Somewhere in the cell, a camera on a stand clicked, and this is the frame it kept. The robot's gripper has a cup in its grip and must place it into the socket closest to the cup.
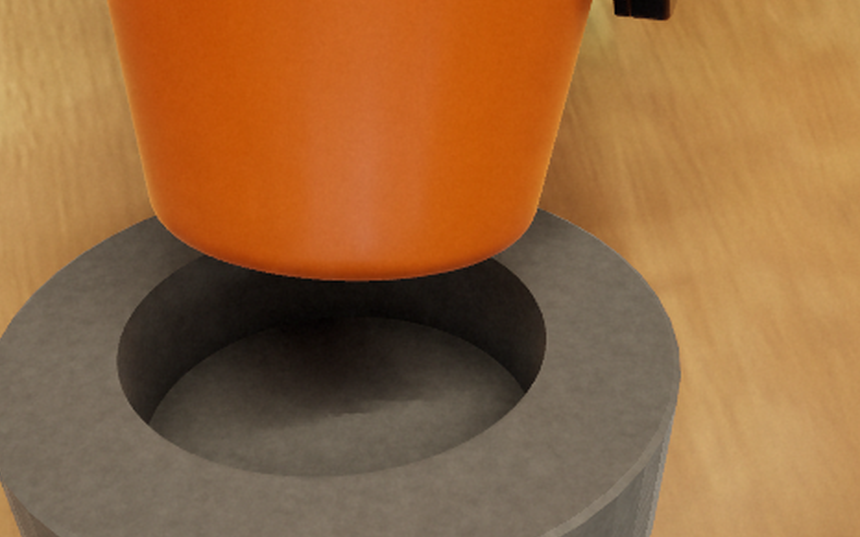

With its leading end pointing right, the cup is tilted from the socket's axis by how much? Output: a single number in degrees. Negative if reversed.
-5
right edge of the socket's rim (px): [541, 313]

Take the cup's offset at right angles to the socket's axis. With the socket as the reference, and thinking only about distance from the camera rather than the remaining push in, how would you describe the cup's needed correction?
Closer to the camera
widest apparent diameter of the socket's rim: 430 px
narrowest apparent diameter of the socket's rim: 251 px
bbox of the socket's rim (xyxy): [116, 223, 546, 476]

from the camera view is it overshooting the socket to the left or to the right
to the right
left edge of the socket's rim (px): [118, 343]
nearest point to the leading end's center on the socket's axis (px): [324, 242]
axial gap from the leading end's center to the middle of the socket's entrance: 15 mm
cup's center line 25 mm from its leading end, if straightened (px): [333, 54]
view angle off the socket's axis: 55°
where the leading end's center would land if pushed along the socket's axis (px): [349, 301]
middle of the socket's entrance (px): [331, 328]

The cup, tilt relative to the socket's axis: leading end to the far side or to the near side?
near side

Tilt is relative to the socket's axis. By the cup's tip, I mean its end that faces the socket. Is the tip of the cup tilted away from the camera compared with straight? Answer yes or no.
no
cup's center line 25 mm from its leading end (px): [348, 45]
